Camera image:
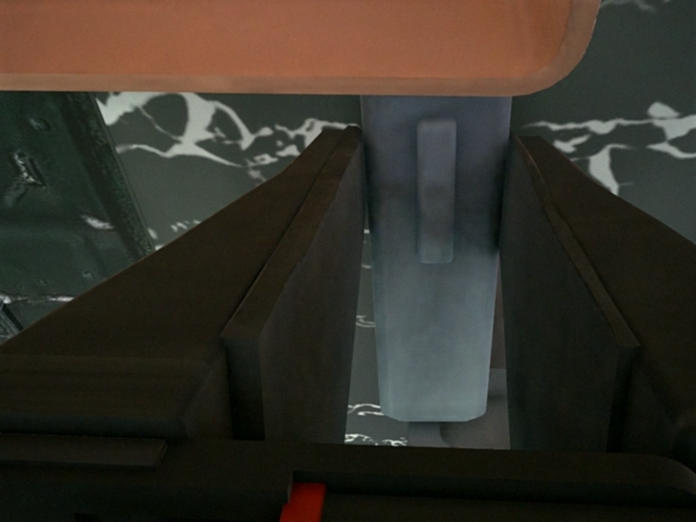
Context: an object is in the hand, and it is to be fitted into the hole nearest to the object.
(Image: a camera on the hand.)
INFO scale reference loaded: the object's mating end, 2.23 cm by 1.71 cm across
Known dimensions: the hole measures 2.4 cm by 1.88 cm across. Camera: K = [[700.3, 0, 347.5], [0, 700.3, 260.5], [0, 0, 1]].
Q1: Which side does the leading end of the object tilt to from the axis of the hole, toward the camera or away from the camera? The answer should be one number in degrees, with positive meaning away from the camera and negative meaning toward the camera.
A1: -21
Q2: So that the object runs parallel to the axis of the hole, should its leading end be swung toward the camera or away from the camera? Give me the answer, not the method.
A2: Away
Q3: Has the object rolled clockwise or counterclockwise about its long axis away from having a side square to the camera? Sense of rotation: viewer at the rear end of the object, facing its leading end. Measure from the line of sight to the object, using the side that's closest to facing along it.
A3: Counterclockwise
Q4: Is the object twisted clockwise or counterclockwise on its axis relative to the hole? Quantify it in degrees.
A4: Counterclockwise, 3 degrees
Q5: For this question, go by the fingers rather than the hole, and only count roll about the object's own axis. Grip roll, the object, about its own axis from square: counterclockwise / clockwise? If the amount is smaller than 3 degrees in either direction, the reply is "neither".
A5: neither
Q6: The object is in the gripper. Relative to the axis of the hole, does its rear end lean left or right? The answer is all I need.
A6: Left
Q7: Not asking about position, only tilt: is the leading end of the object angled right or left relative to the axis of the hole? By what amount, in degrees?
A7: Right, 4 degrees
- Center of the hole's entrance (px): (494, 407)
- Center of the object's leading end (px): (431, 398)
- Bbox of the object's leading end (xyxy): [385, 374, 481, 424]
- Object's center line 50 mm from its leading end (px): (433, 195)
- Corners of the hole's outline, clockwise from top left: (439, 366), (546, 370), (554, 451), (439, 446)
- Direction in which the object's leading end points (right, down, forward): [0.06, 0.84, 0.54]
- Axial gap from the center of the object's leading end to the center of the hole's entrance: 0.0030 m
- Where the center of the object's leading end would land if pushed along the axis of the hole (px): (431, 404)
